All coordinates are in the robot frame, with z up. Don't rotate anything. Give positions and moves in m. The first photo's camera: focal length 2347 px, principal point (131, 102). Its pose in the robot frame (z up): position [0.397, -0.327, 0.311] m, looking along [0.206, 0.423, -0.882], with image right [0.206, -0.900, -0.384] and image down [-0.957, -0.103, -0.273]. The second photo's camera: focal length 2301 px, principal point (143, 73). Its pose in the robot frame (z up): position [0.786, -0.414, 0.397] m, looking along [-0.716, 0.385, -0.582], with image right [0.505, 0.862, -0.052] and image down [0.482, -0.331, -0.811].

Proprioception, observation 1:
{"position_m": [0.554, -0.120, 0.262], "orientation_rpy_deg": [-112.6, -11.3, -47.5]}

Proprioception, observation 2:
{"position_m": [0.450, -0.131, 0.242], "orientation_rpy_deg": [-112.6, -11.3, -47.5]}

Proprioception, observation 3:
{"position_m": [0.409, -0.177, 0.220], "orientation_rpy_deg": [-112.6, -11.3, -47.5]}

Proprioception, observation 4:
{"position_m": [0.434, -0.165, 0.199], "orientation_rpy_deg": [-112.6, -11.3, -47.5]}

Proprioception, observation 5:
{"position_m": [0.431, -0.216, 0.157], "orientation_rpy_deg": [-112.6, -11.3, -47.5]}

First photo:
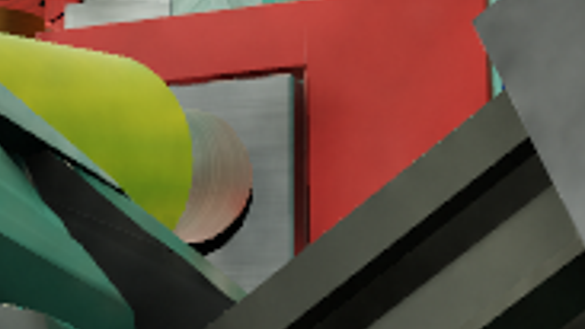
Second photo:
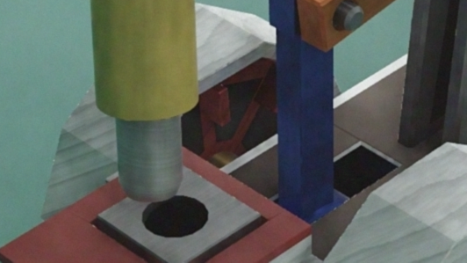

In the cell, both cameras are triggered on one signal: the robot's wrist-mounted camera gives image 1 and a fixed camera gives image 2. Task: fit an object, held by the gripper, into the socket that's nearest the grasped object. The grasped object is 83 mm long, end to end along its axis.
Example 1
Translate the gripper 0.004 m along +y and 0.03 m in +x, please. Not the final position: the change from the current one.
[0.030, 0.004, 0.000]

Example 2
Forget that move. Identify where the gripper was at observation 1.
[0.554, -0.120, 0.262]

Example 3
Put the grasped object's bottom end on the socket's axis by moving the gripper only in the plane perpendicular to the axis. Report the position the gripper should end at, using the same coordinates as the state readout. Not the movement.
[0.431, -0.210, 0.157]
